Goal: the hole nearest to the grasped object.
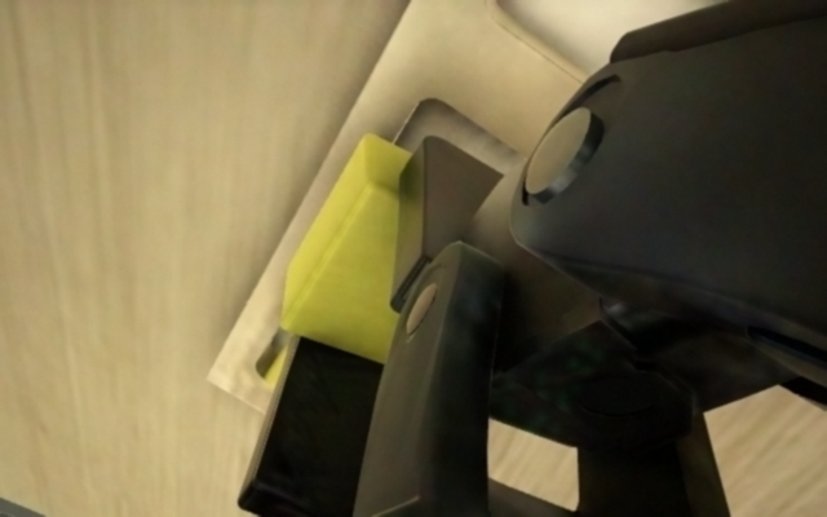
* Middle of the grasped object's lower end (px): [401, 237]
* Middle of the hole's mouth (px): [456, 220]
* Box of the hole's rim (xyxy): [335, 88, 596, 327]
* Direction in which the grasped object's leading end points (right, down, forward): [-0.09, -0.60, 0.80]
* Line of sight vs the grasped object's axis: 35.0 deg
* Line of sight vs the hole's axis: 30.1 deg
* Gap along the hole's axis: 8.9 mm
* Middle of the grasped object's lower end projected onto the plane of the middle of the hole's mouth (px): [413, 213]
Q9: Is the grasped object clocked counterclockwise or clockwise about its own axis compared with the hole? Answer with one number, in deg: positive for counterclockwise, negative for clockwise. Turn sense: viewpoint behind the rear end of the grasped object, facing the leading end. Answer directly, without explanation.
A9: -0.3
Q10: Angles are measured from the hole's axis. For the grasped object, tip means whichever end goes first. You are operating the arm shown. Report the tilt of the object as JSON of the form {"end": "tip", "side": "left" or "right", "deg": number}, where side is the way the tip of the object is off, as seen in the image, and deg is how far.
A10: {"end": "tip", "side": "left", "deg": 19.3}
